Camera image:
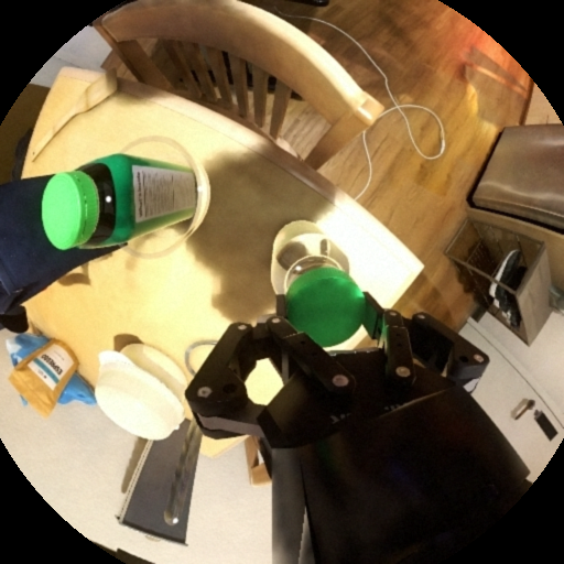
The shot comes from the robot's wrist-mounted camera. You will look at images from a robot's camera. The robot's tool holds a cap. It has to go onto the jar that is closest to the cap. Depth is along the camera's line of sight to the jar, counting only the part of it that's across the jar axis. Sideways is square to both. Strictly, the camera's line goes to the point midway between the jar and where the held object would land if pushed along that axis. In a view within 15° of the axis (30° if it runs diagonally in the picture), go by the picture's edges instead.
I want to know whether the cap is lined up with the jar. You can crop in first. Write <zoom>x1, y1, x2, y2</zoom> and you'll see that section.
<zoom>230, 230, 380, 380</zoom>
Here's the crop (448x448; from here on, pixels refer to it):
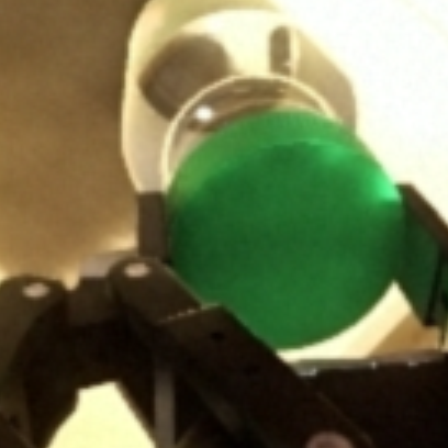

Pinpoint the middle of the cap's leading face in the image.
(277, 221)

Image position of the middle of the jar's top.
(256, 167)

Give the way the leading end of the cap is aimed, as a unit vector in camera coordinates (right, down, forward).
[-0.03, -0.39, 0.92]

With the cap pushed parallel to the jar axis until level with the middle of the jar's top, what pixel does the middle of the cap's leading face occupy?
(261, 176)

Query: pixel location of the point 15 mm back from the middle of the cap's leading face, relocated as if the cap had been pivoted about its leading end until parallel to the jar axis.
(288, 252)

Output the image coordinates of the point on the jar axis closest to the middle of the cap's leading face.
(272, 211)

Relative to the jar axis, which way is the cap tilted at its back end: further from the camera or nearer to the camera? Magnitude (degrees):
further, 0.6 degrees

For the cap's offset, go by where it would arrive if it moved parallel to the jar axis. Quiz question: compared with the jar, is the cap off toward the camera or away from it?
Away from it

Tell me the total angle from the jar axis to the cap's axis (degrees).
1.2 degrees
